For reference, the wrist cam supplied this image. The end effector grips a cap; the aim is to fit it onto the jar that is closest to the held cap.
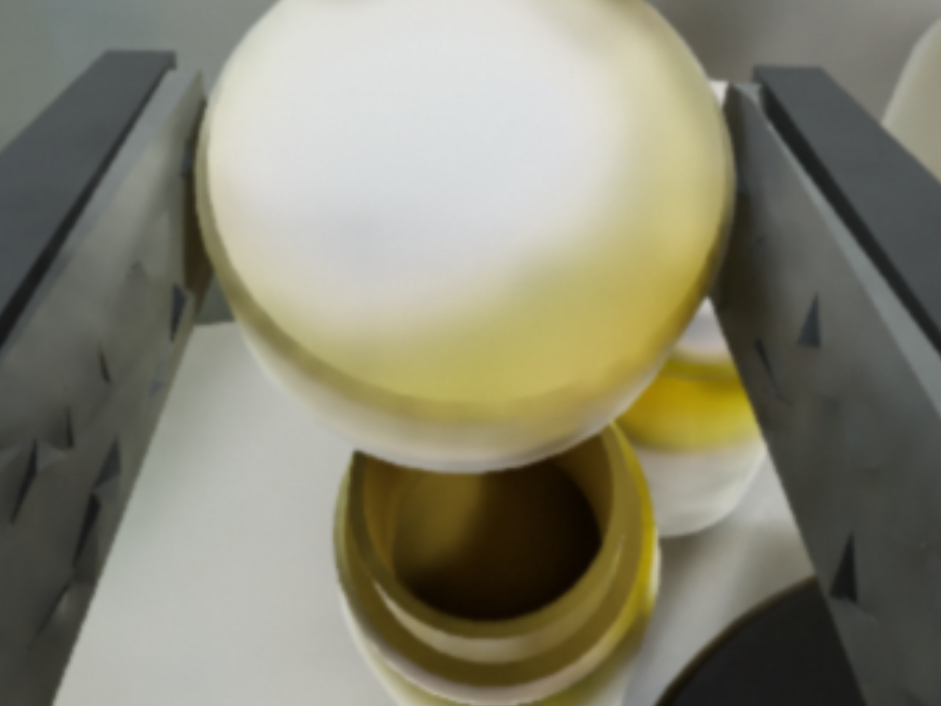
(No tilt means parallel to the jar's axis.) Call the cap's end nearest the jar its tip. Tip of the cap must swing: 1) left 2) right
2

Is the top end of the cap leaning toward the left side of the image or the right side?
Right side

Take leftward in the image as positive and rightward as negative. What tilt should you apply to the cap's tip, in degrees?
-4°

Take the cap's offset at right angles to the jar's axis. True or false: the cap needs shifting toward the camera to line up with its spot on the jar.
True

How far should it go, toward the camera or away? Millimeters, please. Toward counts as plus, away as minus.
+5 mm

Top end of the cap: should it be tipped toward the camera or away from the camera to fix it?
away

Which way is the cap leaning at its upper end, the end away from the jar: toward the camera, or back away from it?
Toward the camera
